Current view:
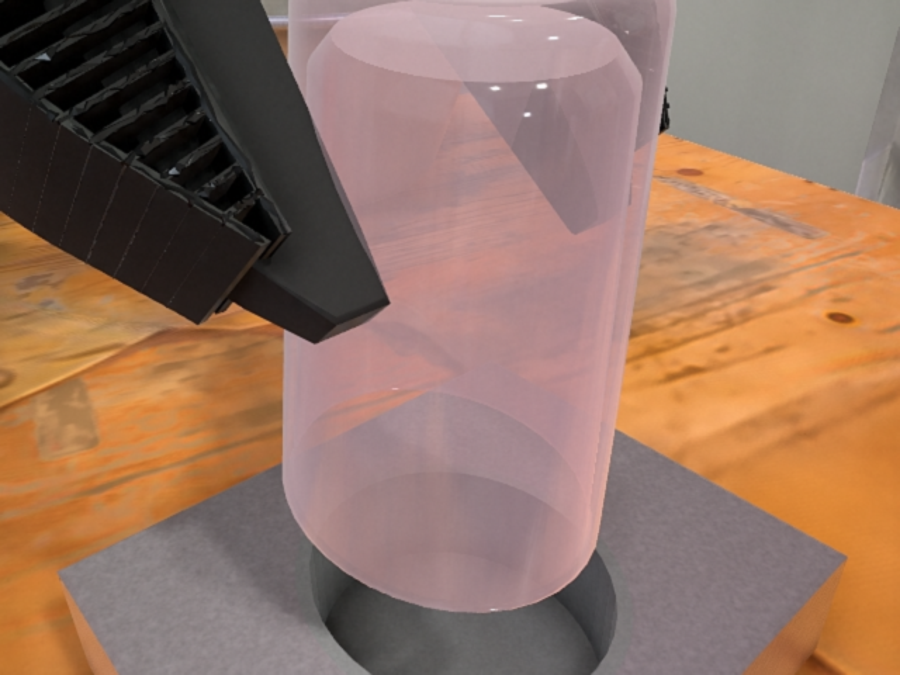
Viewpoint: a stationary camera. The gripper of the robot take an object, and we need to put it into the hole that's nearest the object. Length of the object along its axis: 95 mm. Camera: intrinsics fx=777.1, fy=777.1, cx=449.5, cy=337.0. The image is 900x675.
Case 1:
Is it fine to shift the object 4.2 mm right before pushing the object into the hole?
No. Swing the object's back end 3° left and 3° away from the camera, pivoting on its lower end. Then make that move, and push it straight in.
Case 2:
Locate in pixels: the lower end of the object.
[438, 483]
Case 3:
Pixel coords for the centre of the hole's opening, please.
[458, 571]
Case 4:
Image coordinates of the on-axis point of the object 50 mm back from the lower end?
[453, 255]
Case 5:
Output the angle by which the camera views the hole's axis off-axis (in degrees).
44°
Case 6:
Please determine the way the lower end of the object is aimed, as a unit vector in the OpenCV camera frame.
[-0.06, 0.84, 0.54]
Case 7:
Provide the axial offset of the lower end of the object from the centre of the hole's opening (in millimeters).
24.1 mm
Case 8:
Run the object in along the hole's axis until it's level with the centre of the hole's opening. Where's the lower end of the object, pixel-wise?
[438, 572]
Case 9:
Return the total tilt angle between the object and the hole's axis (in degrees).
5°
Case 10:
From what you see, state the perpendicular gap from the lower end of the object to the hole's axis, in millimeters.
4.2 mm
